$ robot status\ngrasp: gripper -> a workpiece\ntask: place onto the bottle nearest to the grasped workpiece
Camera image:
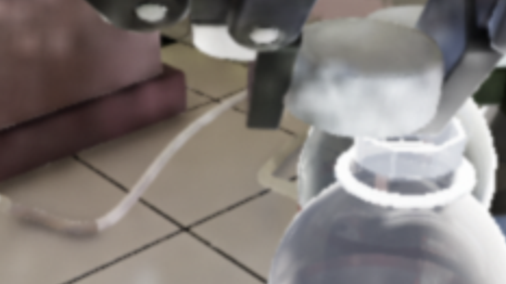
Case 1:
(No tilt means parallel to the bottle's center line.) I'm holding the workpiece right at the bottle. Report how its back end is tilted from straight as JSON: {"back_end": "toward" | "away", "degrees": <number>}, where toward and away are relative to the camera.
{"back_end": "toward", "degrees": 4}
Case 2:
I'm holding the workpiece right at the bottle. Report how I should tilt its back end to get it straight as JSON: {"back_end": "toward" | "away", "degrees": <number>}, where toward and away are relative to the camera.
{"back_end": "away", "degrees": 4}
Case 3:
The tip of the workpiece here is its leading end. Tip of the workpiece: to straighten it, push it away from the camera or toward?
Toward
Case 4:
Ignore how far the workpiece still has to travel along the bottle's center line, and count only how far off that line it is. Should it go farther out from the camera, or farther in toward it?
Farther out from the camera, 21.3 mm.
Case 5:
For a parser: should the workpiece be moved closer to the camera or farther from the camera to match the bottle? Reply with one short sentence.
It should be moved farther from the camera.
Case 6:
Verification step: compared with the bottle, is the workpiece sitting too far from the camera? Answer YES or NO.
NO
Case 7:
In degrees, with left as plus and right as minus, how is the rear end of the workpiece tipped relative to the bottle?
-5°
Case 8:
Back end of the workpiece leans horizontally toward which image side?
Right
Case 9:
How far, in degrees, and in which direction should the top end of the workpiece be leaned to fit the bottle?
5° to the left
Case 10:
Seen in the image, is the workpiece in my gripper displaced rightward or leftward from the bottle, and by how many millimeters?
Leftward, 11.4 mm
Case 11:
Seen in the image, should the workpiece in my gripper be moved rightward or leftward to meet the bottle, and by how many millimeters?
Rightward, 11.4 mm
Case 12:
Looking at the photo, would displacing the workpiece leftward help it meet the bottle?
No
